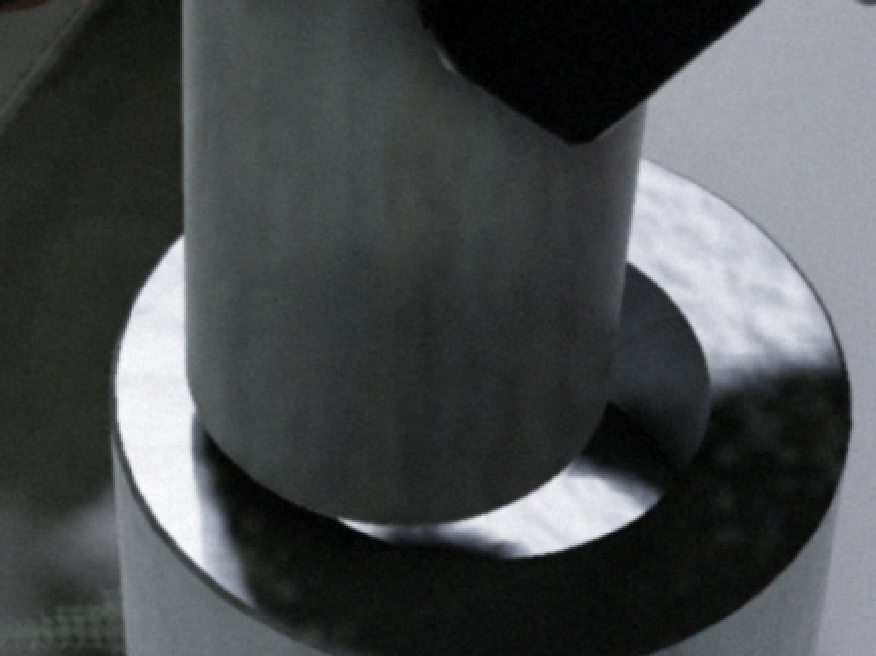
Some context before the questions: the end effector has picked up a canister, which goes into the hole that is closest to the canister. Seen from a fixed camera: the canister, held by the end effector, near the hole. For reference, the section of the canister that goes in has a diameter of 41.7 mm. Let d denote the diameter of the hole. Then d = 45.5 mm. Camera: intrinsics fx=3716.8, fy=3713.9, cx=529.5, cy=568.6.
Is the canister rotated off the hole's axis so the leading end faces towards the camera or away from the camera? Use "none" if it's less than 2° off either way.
none

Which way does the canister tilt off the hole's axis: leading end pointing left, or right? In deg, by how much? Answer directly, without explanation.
Left, 1°

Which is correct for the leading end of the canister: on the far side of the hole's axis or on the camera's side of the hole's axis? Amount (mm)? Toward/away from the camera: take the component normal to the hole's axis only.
Camera's side, 3 mm

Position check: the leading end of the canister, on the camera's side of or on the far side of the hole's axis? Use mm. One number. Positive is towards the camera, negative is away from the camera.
3

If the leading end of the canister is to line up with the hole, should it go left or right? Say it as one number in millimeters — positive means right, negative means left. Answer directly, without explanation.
8

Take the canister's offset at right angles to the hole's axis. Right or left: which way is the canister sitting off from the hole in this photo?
left

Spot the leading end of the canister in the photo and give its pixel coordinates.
(399, 375)

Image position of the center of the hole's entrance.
(482, 382)

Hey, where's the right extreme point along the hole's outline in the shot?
(710, 390)

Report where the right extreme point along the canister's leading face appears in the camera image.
(605, 385)

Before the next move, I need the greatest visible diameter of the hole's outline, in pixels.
459 px

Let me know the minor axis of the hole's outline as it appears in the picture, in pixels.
338 px

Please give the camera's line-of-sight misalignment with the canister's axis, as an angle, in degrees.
41°

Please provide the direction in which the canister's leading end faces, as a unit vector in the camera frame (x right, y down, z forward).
[-0.06, 0.62, 0.78]

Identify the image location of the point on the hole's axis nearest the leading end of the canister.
(483, 359)

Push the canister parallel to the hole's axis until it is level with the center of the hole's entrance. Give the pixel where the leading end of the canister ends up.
(398, 398)
